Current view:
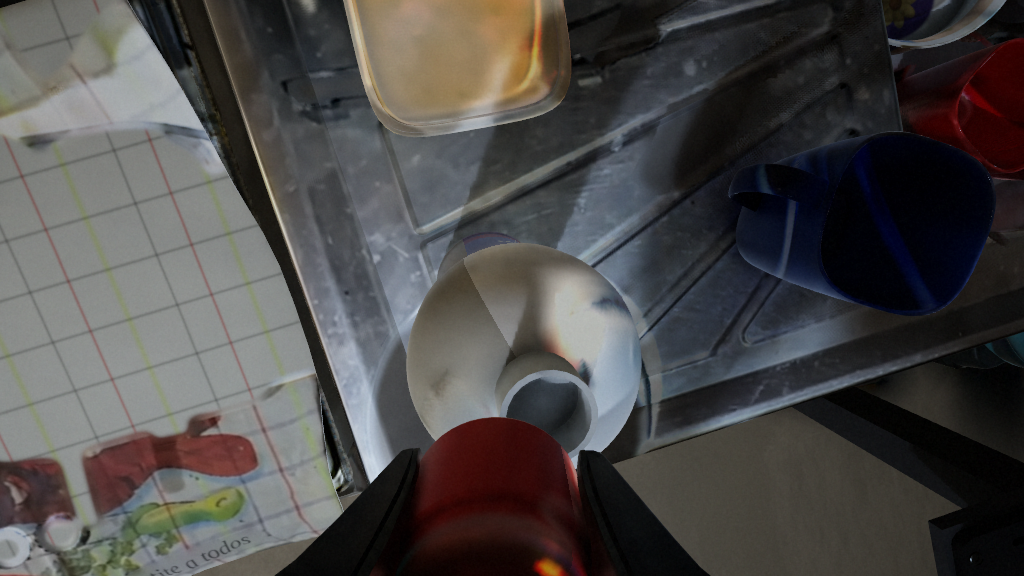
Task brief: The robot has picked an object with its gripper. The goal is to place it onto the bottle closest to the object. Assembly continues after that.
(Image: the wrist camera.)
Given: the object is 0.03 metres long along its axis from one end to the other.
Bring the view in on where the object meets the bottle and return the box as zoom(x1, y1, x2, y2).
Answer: zoom(290, 196, 670, 576)
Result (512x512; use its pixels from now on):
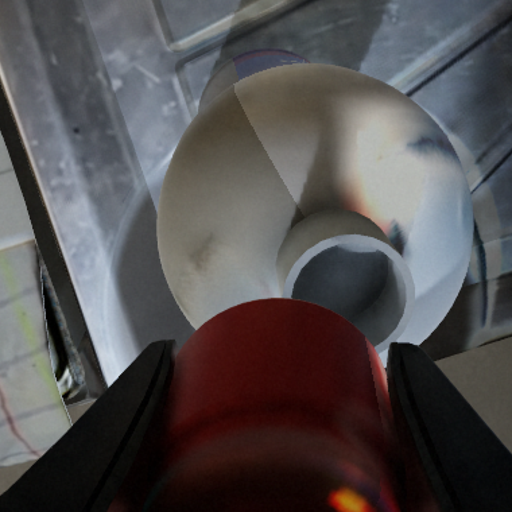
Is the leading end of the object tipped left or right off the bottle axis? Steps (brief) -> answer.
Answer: Leading end at [278, 393]
20 mm back along its center line: [275, 506]
If it were straight, that would be at [292, 492]
The difference has a component of 21.2 px left
At about 9.89 px/mm, that's 21.2 / 9.89 = 2.1 mm
Its rear end leans asin(2.1 / 20) = 6° that way, so its leading end points right
Final answer: Right
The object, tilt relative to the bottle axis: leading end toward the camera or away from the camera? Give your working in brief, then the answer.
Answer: If it were straight, the object would be seen about 29° from end-on
It's seen about 33° from end-on
Its rear end leans 33 - 29 = 4° away from the camera, so its leading end points toward the camera
Final answer: Toward
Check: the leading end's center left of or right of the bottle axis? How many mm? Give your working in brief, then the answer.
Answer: Leading end at [278, 393], bottle at [349, 299]
Gap along the axis ≈ 27.2 mm
Pushed straight on, it lands at [266, 310]
Its miss has a component of 82.6 px left
Scale that way ≈ 6.05 px/mm
Offset = 82.6 / 6.05 = 13.7 mm
Final answer: 13.7 mm left
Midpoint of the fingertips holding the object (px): [278, 386]
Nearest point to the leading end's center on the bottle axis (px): [384, 378]
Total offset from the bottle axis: 13.9 mm
